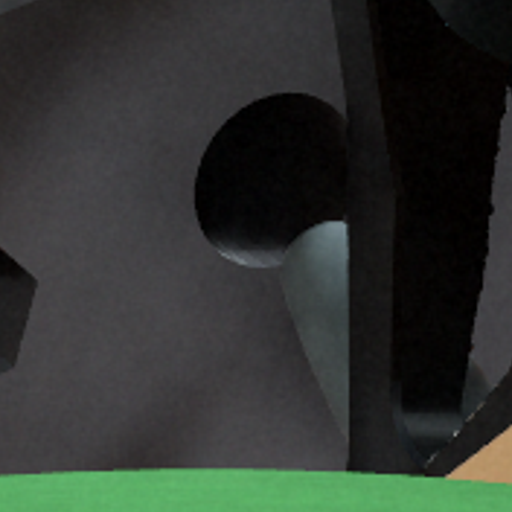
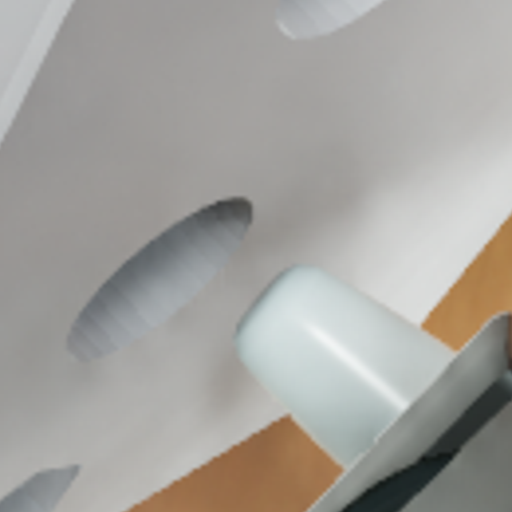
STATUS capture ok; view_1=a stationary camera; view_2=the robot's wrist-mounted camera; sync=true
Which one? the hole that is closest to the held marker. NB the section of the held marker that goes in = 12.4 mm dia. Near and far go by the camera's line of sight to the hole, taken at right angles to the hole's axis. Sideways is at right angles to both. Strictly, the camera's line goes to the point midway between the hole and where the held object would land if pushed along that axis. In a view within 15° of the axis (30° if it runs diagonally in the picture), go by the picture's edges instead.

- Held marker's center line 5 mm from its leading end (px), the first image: (343, 289)
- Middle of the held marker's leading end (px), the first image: (317, 249)
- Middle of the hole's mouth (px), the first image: (277, 180)
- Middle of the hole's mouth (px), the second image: (161, 280)
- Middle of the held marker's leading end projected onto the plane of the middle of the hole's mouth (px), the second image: (218, 251)
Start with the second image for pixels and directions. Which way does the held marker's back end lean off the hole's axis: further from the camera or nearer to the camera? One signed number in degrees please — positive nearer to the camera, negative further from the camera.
-18
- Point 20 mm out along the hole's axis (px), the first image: (396, 265)
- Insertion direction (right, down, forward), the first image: [-0.41, -0.34, 0.84]
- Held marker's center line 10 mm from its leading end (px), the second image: (379, 394)
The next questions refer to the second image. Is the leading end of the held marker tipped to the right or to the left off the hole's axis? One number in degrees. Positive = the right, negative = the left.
-8
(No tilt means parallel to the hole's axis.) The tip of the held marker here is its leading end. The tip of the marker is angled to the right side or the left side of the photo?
It is angled to the left side.
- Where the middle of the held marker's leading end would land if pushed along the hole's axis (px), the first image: (295, 232)
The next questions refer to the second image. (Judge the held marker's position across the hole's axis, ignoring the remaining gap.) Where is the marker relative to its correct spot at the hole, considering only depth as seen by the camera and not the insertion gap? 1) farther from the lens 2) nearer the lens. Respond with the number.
1
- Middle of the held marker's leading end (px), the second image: (260, 297)
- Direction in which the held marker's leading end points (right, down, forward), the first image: [-0.36, -0.65, 0.68]
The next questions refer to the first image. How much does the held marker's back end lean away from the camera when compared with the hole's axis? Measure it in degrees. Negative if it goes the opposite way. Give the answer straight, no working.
12
